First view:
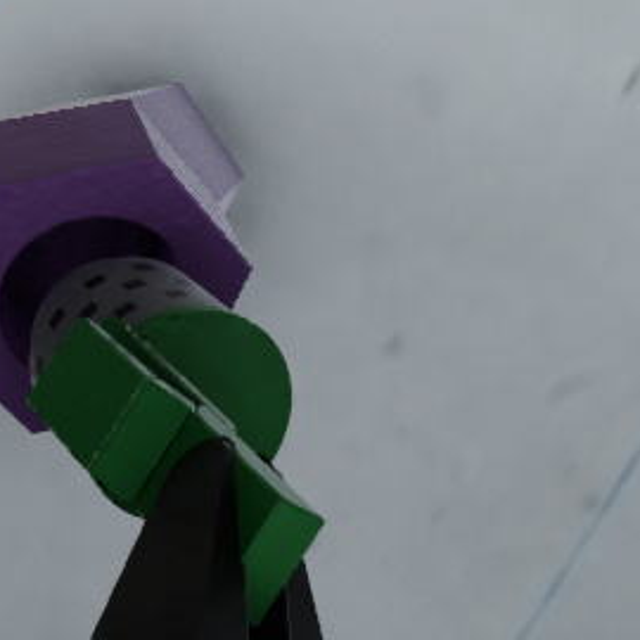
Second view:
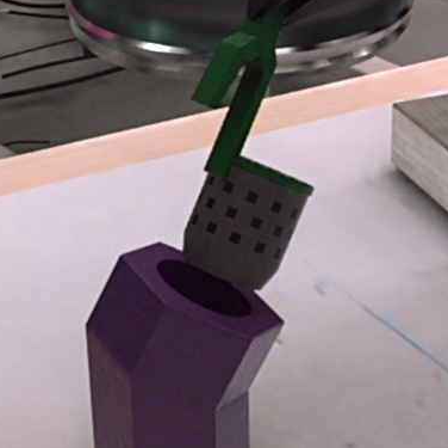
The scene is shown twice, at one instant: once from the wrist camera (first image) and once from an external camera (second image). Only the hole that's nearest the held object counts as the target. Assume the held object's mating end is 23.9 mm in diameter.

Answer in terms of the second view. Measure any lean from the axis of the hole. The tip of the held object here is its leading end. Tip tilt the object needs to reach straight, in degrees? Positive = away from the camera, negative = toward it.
+13°
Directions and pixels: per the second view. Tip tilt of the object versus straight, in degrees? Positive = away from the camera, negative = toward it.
-13°
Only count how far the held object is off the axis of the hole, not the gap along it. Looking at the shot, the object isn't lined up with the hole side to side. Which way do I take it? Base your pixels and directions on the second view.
Left
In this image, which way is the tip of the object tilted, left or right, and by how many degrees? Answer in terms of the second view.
Right, 5 degrees
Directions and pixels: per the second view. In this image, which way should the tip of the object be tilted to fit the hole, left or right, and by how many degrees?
Left, 5 degrees
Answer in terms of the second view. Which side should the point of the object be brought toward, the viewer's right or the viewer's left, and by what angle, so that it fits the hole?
The viewer's left, 5°
